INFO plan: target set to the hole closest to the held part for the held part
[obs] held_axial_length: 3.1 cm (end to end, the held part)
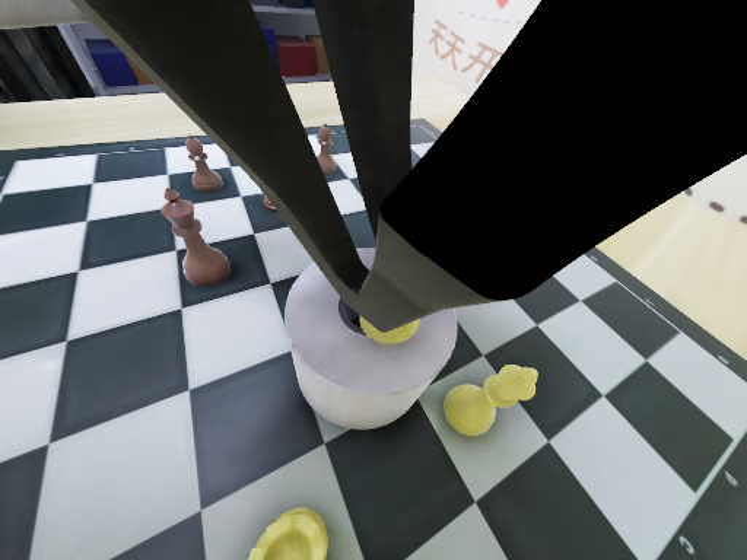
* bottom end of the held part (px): [389, 319]
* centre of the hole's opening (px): [373, 306]
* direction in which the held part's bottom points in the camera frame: [-0.03, 0.59, 0.81]
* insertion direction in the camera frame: [-0.13, 0.63, 0.76]
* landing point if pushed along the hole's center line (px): [388, 321]

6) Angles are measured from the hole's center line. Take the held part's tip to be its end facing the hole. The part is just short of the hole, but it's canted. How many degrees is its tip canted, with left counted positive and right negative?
-4.5°

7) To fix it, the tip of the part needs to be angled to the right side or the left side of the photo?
It needs to be angled to the left side.

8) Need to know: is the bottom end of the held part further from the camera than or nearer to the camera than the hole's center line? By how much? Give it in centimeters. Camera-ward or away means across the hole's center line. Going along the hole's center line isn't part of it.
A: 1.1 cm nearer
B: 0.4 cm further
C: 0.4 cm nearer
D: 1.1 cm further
C

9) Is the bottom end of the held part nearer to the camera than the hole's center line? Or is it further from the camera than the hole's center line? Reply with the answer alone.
nearer

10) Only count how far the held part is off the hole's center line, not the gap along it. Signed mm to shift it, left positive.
5 mm

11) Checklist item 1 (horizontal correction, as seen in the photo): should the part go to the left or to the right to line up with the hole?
Left

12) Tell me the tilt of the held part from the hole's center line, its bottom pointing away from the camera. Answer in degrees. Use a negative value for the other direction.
5.0
